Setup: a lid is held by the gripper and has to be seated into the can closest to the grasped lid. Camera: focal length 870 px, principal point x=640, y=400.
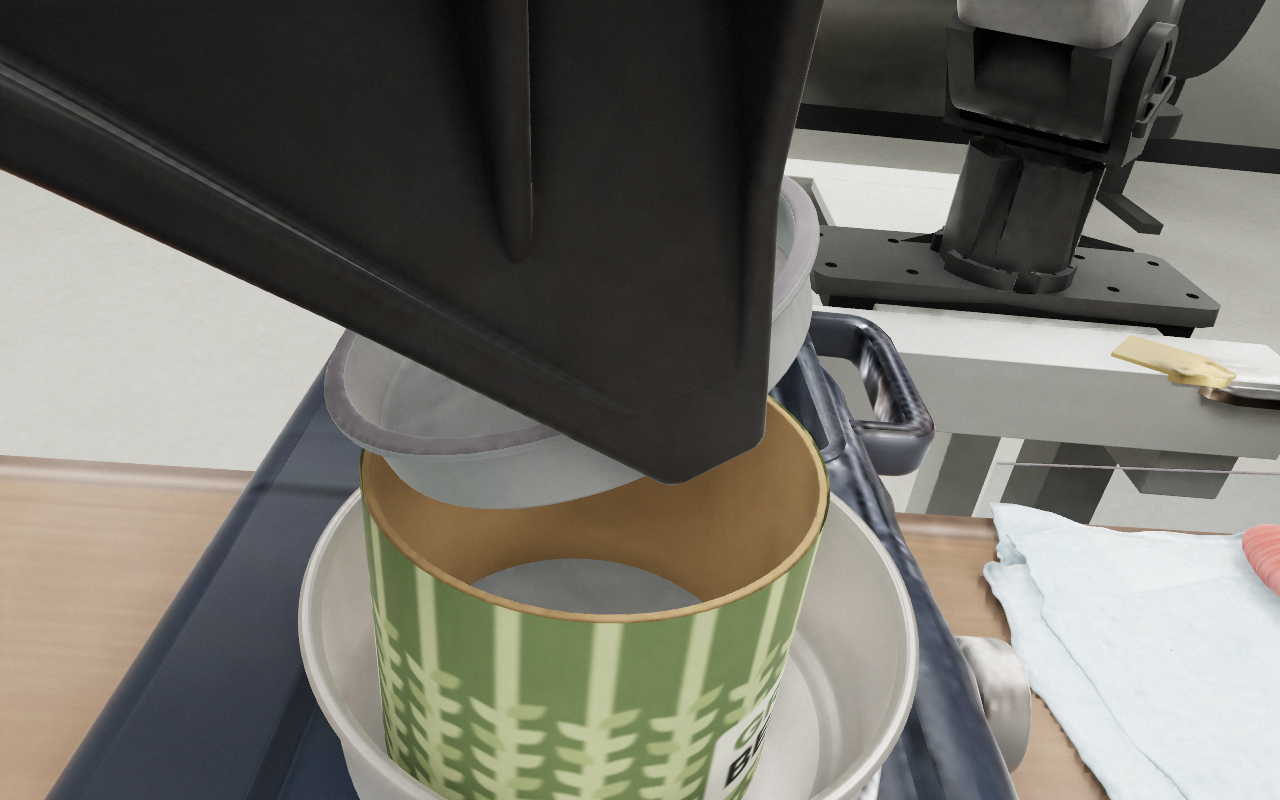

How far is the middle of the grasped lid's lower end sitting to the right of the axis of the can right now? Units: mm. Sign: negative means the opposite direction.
-2.2
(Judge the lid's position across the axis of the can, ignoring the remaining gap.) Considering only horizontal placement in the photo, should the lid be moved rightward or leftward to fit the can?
It should be moved rightward.
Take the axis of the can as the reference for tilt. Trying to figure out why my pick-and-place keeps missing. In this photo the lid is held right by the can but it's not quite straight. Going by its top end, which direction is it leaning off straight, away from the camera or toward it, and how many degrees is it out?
Toward the camera, 4°
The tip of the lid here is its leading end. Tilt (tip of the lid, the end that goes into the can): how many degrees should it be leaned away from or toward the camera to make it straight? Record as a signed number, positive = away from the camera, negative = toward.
-4°
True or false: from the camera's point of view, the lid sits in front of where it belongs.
False
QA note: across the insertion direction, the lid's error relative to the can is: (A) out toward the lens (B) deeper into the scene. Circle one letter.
B
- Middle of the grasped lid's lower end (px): x=590, y=348
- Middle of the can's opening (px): x=599, y=451
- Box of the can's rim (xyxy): [373, 344, 816, 615]
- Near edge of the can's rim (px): x=590, y=615
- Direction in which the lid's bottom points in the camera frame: [0.31, 0.77, 0.56]
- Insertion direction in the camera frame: [-0.09, 0.84, 0.53]
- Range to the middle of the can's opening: 12.0 cm
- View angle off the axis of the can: 54°
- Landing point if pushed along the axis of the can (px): x=584, y=437
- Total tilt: 24°
